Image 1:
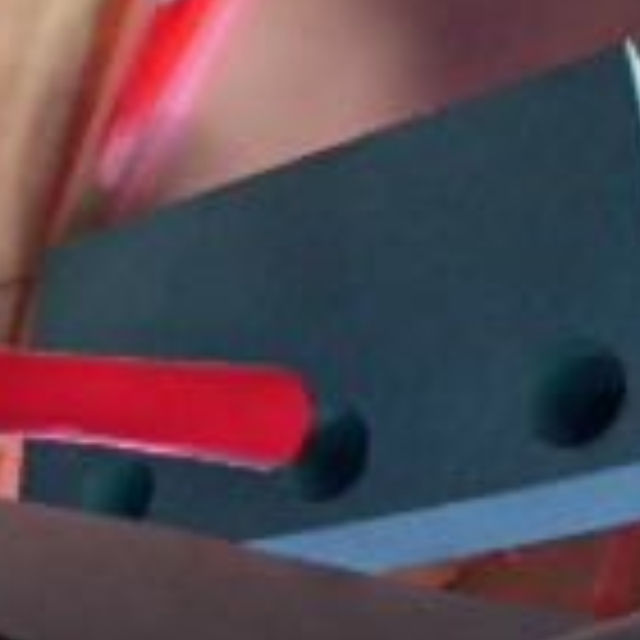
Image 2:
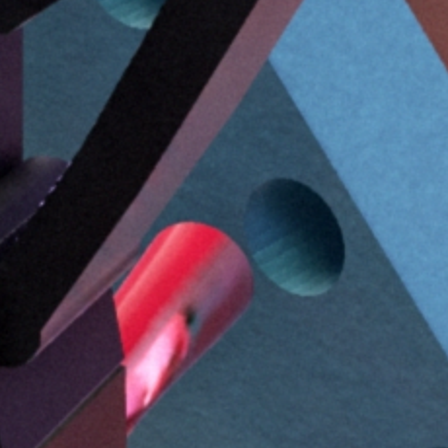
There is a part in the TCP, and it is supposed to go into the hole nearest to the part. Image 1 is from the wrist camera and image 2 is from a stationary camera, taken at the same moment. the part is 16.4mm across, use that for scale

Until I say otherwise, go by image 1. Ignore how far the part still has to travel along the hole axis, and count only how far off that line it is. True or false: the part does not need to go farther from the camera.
False

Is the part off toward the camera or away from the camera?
toward the camera

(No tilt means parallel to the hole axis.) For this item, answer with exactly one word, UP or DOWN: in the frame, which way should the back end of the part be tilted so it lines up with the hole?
UP

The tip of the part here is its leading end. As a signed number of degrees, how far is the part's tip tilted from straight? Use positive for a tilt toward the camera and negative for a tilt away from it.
+4°
